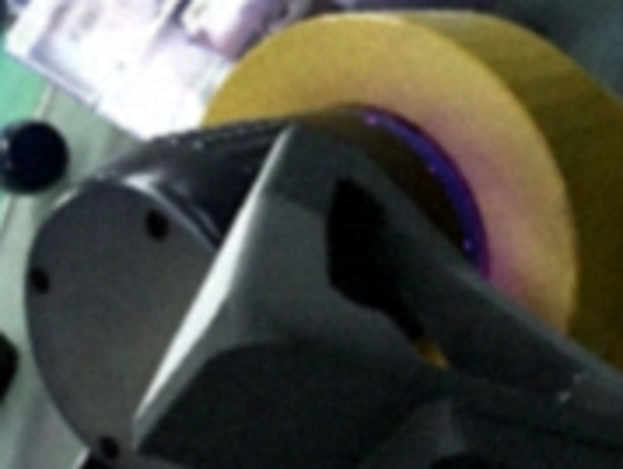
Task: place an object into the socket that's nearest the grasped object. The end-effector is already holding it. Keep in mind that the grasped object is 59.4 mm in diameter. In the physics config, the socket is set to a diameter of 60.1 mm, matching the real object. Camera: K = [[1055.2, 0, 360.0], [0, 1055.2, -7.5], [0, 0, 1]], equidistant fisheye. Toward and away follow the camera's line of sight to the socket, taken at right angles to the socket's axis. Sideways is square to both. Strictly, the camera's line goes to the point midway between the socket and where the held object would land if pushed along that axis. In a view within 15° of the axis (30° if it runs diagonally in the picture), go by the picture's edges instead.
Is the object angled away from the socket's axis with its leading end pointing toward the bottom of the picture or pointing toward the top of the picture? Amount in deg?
up, 3°
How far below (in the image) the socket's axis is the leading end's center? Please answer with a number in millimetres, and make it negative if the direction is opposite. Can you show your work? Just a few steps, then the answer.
Leading end at (352, 249), socket at (354, 251)
Gap along the axis ≈ 2.2 mm
Pushed straight in, it lands at (358, 246)
Its miss has a component of 3.0 px toward the top of the picture
Scale that way ≈ 4.99 px/mm
Offset = 3.0 / 4.99 = 0.6 mm
=> -0.6
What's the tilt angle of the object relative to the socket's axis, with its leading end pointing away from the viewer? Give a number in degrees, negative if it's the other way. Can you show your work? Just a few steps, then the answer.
If it were straight, the object would be seen about 36° from end-on
It's seen about 34° from end-on
Its rear end leans 36 - 34 = 2° toward the viewer, so its leading end points away from the viewer
=> 2
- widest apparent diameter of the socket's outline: 297 px
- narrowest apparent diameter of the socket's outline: 243 px
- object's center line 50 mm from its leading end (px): (190, 319)
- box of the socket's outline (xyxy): [239, 102, 488, 393]
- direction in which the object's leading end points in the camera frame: [0.51, -0.03, 0.86]
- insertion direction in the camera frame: [0.55, 0.00, 0.83]
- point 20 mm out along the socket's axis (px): (294, 272)
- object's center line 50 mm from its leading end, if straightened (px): (177, 308)
